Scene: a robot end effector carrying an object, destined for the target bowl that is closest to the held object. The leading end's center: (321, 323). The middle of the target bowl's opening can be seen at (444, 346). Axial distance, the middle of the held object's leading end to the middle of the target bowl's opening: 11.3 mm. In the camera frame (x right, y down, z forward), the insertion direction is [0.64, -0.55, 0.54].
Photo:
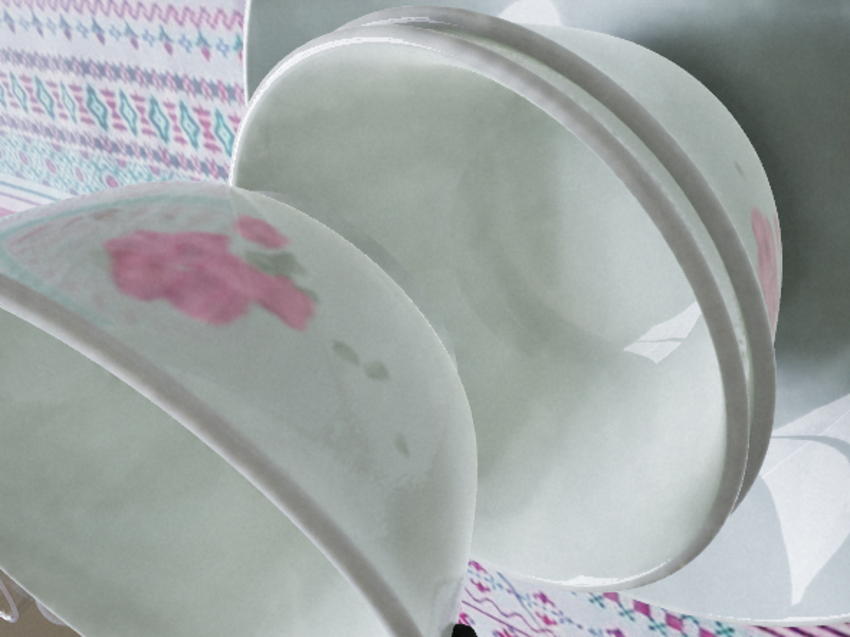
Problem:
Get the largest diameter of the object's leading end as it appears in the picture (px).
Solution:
315

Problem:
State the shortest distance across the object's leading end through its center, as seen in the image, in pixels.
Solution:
173

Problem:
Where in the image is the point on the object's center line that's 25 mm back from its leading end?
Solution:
(235, 422)

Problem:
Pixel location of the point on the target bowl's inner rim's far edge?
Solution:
(325, 426)

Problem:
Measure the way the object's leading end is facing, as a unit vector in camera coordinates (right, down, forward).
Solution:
[0.50, -0.68, 0.53]

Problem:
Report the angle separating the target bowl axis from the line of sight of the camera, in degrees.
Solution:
53

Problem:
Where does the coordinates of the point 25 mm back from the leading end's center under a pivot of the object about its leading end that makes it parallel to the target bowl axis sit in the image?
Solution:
(214, 401)

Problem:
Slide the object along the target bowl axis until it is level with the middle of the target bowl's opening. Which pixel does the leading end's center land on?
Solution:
(364, 292)

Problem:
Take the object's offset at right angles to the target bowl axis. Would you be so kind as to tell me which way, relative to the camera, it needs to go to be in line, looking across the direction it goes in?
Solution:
Toward the camera

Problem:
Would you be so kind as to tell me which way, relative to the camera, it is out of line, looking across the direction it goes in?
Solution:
Away from the camera

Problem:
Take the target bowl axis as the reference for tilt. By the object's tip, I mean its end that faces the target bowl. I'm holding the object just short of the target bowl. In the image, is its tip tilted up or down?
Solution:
Up

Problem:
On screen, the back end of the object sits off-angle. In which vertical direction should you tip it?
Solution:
Up

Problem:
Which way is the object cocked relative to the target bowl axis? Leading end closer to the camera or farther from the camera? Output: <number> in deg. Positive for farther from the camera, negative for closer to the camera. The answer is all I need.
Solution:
+1
